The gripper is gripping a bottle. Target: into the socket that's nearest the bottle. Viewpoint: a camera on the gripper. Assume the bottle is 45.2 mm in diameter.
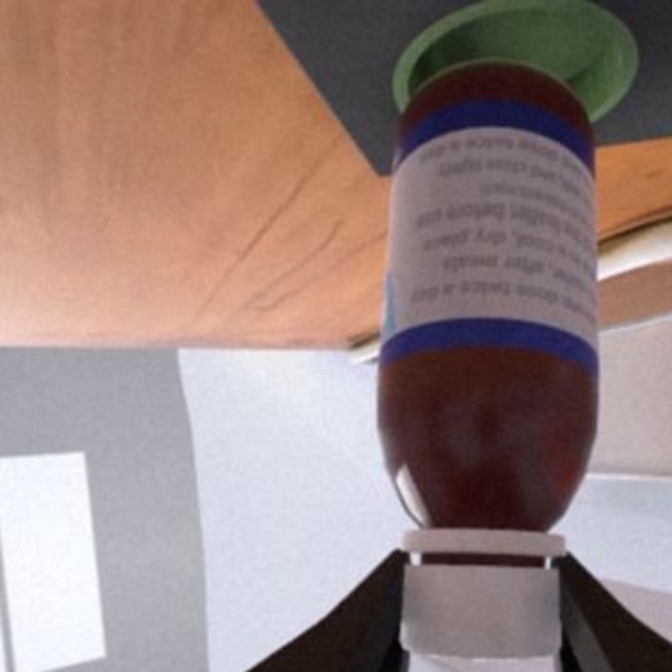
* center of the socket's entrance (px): [513, 88]
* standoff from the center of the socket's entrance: 10.5 mm
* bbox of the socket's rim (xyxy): [408, 8, 621, 142]
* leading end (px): [495, 137]
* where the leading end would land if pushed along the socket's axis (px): [491, 90]
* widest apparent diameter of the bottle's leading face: 188 px
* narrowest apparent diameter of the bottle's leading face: 146 px
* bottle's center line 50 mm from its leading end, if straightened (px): [511, 354]
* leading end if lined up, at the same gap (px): [517, 134]
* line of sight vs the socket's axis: 60°

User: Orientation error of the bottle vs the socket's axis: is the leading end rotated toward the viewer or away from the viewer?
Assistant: away

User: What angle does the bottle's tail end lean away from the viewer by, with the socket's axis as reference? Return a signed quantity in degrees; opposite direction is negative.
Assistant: -15
